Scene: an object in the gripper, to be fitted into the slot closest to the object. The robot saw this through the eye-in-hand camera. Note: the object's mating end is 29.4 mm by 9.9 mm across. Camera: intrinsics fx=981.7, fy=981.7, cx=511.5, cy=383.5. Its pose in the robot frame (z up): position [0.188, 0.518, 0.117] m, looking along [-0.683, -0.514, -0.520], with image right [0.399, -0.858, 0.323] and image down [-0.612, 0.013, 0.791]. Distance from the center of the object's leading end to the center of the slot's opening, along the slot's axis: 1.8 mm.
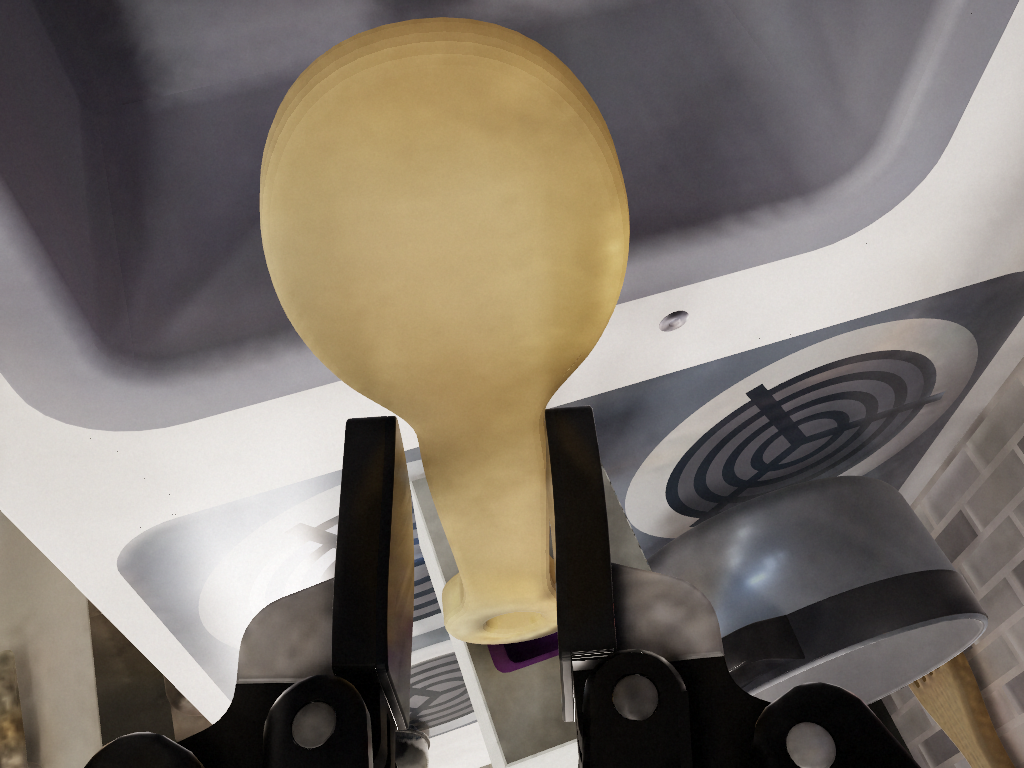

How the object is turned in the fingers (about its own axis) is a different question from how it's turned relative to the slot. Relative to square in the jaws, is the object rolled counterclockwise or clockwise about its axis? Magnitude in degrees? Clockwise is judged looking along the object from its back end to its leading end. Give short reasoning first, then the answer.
Across its leading end, its midline runs from (487, 628) to (542, 620)
Square in the fingers, that would run from (487, 626) to (542, 622)
So it's rolled about 4° counterclockwise
Answer: counterclockwise, 4°

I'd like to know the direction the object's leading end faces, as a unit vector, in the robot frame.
[-0.88, -0.47, 0.01]

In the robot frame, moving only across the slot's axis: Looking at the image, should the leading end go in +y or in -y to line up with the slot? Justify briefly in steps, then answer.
Move right ≈ 11.5 mm, along [0.37, -0.82, 0.43]
Move away from the camera ≈ 3.2 mm, along [0.18, -0.39, -0.90]
y: 11.5 × -0.82 + 3.2 × -0.39 = -10.7 mm
Answer: -y

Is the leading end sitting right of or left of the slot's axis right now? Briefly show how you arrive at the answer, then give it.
Leading end at (515, 624), slot at (566, 619)
Gap along the axis ≈ 1.8 mm
Pushed straight in, it lands at (514, 627)
Its miss has a component of 50.5 px left
Scale that way ≈ 4.38 px/mm
Offset = 50.5 / 4.38 = 11.5 mm
Answer: left

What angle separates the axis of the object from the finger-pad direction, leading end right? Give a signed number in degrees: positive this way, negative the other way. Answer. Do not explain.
+1

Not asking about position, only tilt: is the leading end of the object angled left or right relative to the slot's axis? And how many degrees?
right, 4°

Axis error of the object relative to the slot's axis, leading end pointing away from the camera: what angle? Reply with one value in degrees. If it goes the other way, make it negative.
+1

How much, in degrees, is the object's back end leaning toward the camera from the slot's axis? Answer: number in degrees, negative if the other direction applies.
+1

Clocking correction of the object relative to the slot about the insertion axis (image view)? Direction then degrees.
CCW 12 deg

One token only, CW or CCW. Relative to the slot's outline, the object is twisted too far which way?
CW

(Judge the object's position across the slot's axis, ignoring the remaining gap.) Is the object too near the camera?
Yes

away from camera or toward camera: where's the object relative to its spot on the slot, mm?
toward camera, 3.2 mm

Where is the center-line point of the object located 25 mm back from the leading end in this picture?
(508, 583)

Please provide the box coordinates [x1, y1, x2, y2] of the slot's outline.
[493, 575, 639, 665]

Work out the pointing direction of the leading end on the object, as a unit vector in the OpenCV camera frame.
[0.05, 0.54, 0.84]

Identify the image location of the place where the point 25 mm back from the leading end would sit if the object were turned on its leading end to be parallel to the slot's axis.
(516, 581)
